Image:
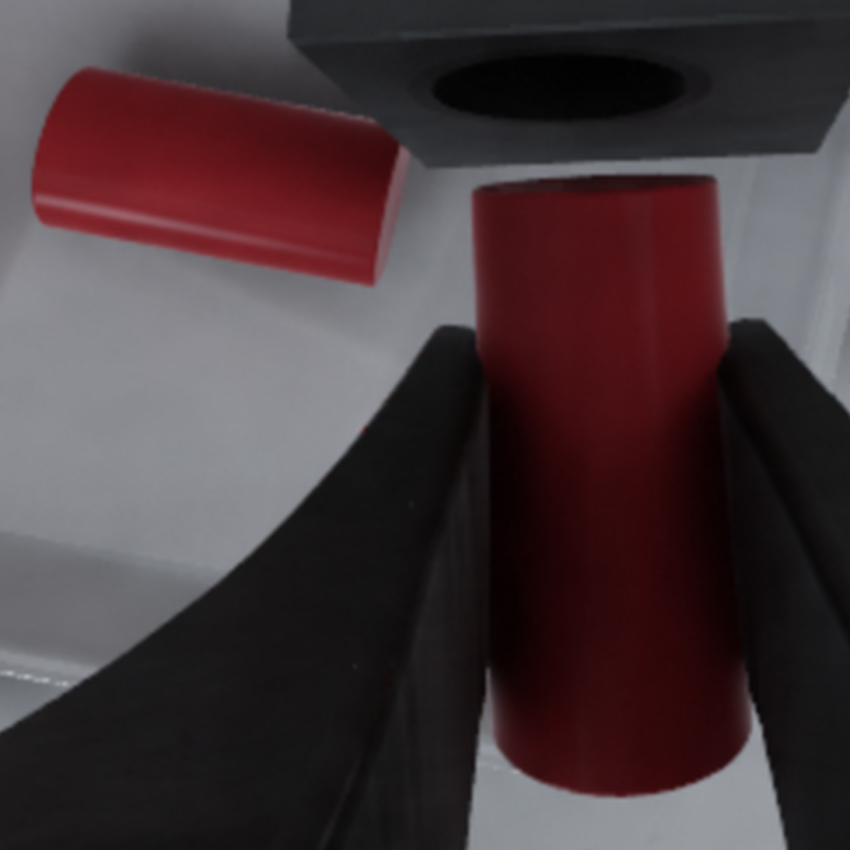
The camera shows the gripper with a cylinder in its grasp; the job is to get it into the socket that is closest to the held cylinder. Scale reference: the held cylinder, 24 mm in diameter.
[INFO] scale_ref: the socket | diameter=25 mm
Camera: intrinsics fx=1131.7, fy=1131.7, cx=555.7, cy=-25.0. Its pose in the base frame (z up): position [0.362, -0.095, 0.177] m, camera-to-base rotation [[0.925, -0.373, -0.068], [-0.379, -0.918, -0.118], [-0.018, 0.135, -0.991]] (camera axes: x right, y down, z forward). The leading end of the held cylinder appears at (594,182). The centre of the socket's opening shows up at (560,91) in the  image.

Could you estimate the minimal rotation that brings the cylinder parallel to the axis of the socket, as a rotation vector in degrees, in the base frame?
[-13, 4, -1]

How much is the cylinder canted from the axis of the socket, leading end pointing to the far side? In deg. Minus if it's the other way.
-14

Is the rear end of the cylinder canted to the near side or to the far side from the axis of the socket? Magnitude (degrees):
14° to the far side

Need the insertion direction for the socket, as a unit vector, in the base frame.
[0.31, 0.82, -0.48]

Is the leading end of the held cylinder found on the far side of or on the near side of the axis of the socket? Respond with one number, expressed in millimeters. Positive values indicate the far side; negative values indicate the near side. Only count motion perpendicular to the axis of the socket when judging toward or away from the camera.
3

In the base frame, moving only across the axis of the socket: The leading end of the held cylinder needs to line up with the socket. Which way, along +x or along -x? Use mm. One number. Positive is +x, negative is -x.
-2

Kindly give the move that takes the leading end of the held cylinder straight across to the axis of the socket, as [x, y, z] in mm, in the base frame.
[-2.4, 2.3, 2.5]

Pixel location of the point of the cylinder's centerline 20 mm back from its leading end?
(605,395)

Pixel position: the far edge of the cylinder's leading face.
(591,174)

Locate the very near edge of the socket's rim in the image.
(557,54)

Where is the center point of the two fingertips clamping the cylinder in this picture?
(605,410)

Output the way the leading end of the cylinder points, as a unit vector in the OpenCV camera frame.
[-0.05, -0.99, 0.12]

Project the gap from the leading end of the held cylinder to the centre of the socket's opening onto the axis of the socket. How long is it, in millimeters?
8 mm

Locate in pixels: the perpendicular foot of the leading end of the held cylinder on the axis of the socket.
(561,177)

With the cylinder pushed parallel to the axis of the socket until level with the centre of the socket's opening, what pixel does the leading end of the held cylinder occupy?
(591,97)
